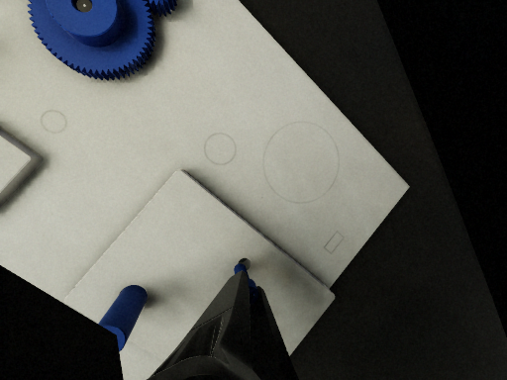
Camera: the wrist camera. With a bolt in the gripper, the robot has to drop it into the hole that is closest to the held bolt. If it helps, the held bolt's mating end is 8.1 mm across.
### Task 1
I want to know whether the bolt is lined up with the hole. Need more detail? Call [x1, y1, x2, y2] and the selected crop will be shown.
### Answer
[200, 210, 300, 310]
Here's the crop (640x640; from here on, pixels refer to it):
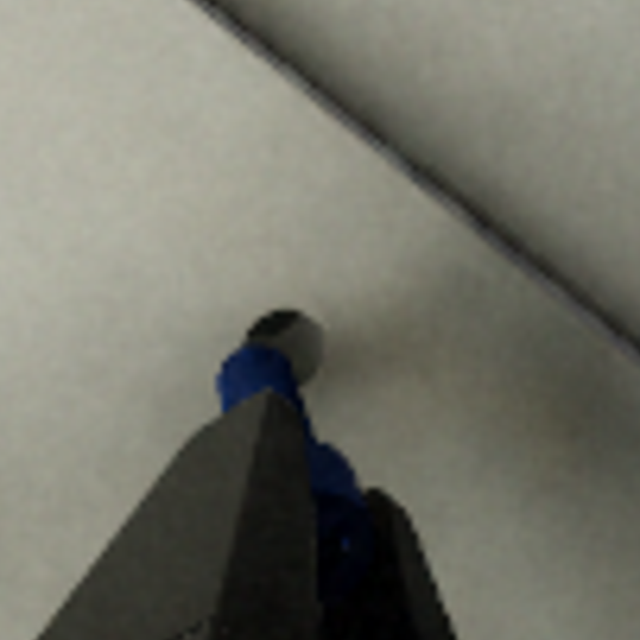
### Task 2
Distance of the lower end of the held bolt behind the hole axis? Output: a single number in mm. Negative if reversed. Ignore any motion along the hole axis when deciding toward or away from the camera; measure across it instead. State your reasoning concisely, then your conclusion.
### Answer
Leading end at [253, 375], hole at [284, 350]
Gap along the axis ≈ 2.1 mm
Pushed straight in, it lands at [251, 367]
Its miss has a component of 3.2 px away from the viewer
Scale that way ≈ 8.75 px/mm
Offset = 3.2 / 8.75 = 0.4 mm
Answer: 0.4
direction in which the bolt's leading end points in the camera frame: [-0.22, -0.20, 0.95]
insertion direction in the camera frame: [-0.20, -0.09, 0.98]
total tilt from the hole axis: 6°
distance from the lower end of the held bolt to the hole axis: 3.9 mm
